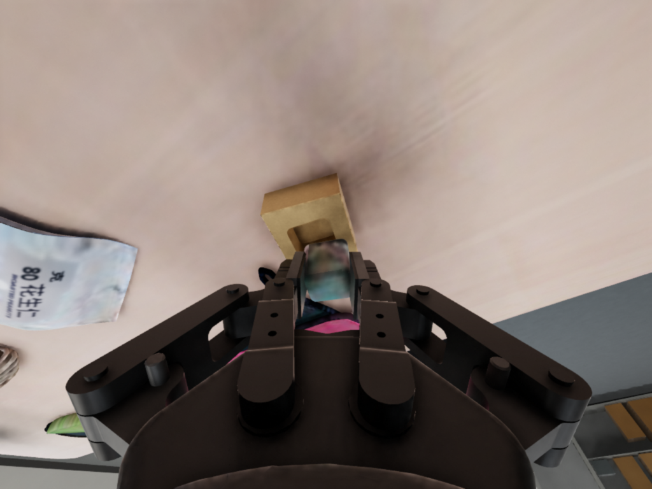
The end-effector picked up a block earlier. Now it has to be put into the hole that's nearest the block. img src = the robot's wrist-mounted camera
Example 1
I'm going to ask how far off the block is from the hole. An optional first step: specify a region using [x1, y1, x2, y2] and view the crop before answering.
[250, 190, 390, 330]
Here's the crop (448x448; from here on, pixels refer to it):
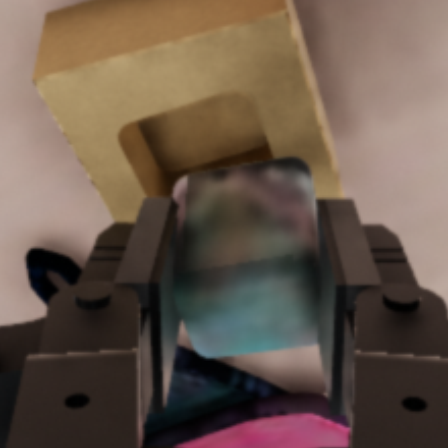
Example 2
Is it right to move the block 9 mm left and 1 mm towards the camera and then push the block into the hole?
No. Swing the block's rear end 4° right, pivoting on its leading end. Twist it 5° counterclockwise, as seen from its rear end. Then make that move, and slide it straight in.
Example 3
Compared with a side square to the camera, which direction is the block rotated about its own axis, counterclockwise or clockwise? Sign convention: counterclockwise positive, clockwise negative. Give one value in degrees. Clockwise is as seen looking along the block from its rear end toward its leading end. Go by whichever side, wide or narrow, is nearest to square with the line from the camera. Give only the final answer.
+11
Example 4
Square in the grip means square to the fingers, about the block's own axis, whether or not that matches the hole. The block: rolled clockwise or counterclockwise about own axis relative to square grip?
Counterclockwise
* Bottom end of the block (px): [250, 206]
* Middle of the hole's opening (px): [201, 159]
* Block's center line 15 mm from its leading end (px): [250, 267]
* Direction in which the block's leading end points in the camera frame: [0.01, -0.71, 0.71]
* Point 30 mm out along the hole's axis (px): [204, 275]
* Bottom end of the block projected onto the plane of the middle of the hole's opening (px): [246, 160]
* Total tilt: 4°
